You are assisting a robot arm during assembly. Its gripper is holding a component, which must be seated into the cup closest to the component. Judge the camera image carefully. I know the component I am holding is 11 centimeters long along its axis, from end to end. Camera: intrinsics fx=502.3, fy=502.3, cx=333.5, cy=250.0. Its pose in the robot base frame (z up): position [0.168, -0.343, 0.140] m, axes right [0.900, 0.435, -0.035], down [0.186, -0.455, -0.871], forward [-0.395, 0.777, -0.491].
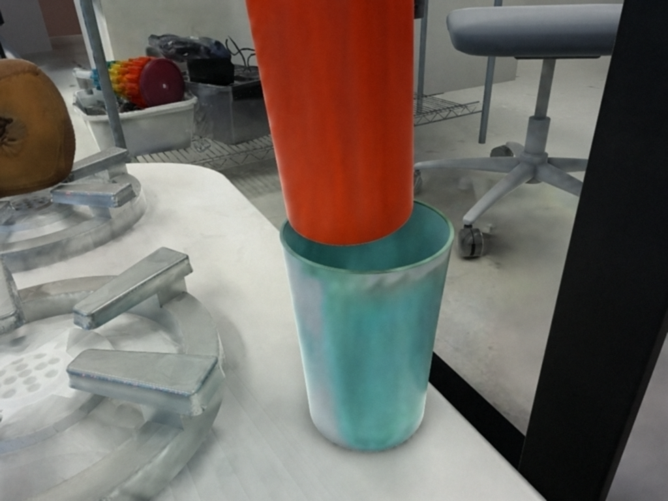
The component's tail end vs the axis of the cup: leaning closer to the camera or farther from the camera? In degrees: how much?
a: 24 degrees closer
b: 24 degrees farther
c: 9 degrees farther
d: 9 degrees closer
d
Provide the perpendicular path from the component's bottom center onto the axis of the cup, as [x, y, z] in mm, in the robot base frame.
[4.6, 0.1, 0.0]
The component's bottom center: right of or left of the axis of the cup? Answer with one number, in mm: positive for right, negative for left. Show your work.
Bottom at [349, 208], cup at [365, 226]
Gap along the axis ≈ 4.6 mm
Pushed straight in, it lands at [350, 224]
Its miss has a component of 15.5 px left
Scale that way ≈ 3.64 px/mm
Offset = 15.5 / 3.64 = 4.3 mm
So: -4.3
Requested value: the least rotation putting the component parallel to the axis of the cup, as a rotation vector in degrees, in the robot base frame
[-9, 0, 0]
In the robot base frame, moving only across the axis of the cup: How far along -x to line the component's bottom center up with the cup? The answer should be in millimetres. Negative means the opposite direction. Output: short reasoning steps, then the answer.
Move right ≈ 4.2 mm, along [0.92, 0.40, 0.00]
Move farther from the camera ≈ -1.8 mm, along [-0.40, 0.92, 0.00]
x: 4.2 × 0.92 + -1.8 × -0.4 = 4.6 mm
So: -4.6
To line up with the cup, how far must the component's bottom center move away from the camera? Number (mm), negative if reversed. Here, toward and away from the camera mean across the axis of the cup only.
-1.8
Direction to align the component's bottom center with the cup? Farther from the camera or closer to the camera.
Closer
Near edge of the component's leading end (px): [350, 247]
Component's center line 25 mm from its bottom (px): [341, 122]
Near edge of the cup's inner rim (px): [367, 270]
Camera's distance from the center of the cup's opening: 13.8 cm
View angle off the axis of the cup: 63 degrees
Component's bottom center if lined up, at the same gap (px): [365, 211]
